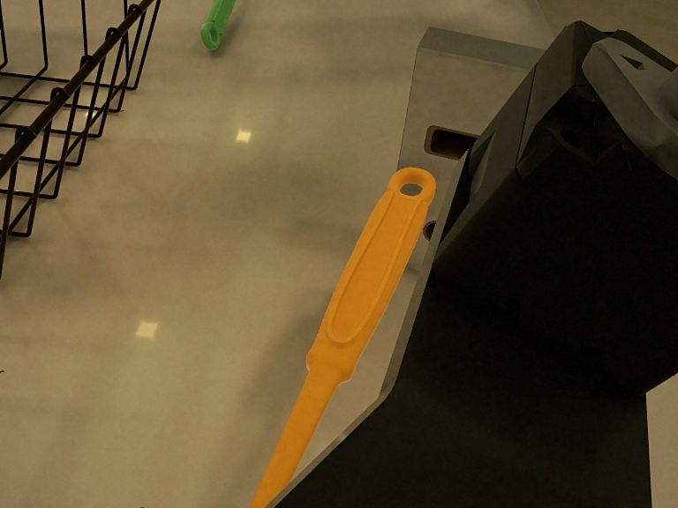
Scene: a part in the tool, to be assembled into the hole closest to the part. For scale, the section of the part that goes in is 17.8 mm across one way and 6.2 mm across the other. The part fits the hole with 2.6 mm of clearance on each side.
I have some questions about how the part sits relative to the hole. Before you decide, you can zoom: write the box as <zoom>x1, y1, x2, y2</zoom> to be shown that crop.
<zoom>340, 110, 530, 300</zoom>
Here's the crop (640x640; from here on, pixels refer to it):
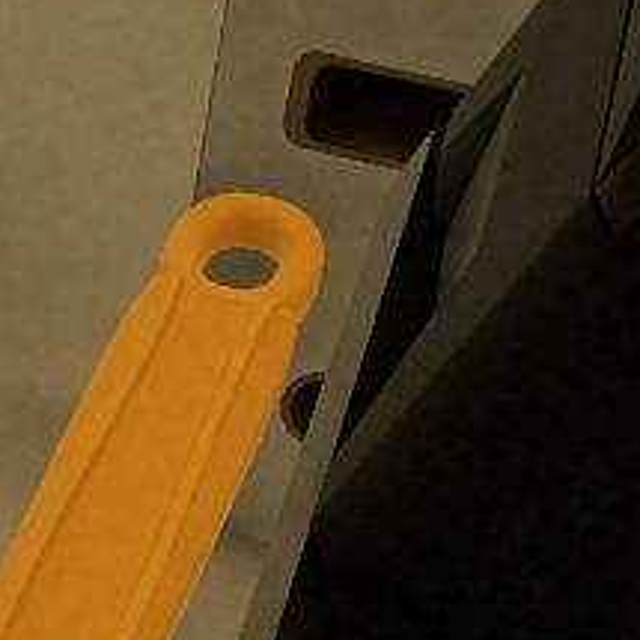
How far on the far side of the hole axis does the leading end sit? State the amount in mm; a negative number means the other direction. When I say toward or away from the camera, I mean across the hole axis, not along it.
3
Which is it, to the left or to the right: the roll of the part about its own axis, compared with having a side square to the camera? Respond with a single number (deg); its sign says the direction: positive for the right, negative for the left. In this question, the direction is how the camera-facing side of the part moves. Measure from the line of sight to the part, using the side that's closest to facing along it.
-12
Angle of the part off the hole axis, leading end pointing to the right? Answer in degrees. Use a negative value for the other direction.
2
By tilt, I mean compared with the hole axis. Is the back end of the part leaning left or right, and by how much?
Left, 2°
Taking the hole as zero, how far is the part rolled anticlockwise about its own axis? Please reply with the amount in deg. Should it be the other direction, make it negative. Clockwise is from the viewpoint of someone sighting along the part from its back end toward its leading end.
0
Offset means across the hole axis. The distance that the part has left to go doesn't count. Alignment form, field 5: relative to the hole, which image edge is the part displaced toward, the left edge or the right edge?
Left edge
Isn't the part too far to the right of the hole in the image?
No
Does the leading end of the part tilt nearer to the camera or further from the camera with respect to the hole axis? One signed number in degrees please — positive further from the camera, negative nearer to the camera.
-2
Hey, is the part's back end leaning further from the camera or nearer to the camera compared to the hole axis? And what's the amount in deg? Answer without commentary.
further, 2 degrees
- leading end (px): (266, 212)
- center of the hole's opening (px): (397, 120)
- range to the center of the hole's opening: 28.4 cm
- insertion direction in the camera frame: [0.30, -0.60, 0.74]
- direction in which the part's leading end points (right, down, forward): [0.33, -0.62, 0.71]
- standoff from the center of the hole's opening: 25 mm
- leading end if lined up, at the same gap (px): (362, 222)
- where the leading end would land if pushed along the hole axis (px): (307, 112)
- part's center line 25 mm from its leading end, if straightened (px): (219, 329)
